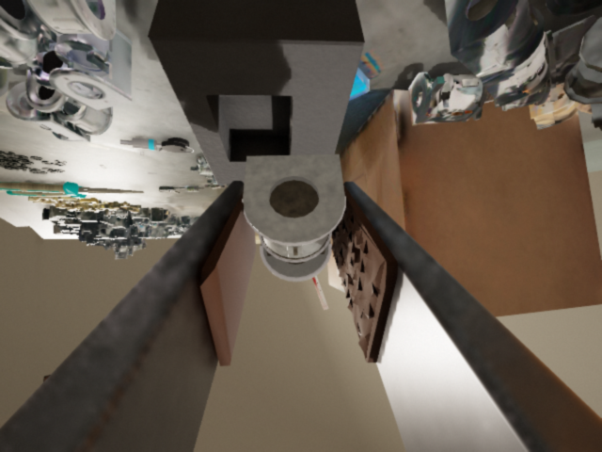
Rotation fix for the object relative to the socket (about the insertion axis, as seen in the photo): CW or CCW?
CW
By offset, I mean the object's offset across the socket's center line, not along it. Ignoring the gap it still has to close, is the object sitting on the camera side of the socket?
Yes
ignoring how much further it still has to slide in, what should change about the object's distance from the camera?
make it farther
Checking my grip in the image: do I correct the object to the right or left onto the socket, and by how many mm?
Left, 15.5 mm
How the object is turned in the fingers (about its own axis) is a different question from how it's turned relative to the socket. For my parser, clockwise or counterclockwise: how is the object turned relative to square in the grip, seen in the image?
counterclockwise
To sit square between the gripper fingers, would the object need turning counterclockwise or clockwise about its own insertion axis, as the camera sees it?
Clockwise
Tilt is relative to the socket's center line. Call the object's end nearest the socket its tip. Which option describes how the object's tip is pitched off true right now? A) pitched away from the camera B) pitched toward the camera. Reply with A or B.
A
